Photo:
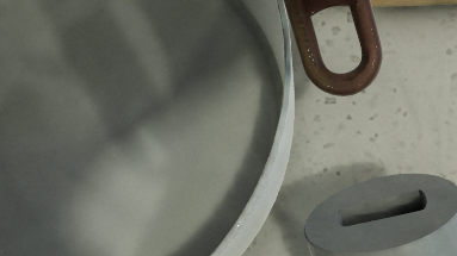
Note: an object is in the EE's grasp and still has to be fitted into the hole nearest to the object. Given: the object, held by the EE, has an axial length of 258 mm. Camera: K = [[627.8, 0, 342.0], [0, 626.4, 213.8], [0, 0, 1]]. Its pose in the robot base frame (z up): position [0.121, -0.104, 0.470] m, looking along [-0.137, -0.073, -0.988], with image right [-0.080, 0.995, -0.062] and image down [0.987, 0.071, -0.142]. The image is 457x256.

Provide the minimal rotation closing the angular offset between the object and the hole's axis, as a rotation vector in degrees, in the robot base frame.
[-6, 16, 0]
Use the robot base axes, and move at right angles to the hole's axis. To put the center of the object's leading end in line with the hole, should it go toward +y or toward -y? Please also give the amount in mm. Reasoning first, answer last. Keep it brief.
Move to the right ≈ 0.2 mm, along [-0.30, 0.95, 0.04]
Move further from the camera ≈ 2.3 mm, along [-0.55, -0.15, -0.82]
y: 0.2 × 0.95 + 2.3 × -0.15 = -0.2 mm
Answer: -y, 0.2 mm
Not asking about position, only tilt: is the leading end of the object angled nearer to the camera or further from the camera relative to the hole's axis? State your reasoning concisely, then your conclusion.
If it were straight, the object would be seen about 74° from end-on
It's seen about 91° from end-on
Its back end leans 91 - 74 = 17° further from the camera, so its leading end points nearer to the camera
Answer: nearer
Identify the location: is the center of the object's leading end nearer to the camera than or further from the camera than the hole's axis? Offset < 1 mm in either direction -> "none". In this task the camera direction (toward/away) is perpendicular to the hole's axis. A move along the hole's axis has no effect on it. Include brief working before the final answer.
Leading end at [353, 94], hole at [381, 209]
Gap along the axis ≈ 35.0 mm
Pushed straight in, it lands at [382, 213]
Its miss has a component of 3.7 px nearer to the camera
Scale that way ≈ 1.59 px/mm
Offset = 3.7 / 1.59 = 2.3 mm
Answer: nearer
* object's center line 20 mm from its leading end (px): [332, 16]
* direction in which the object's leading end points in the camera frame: [0.26, 0.95, 0.16]
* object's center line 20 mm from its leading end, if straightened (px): [333, 16]
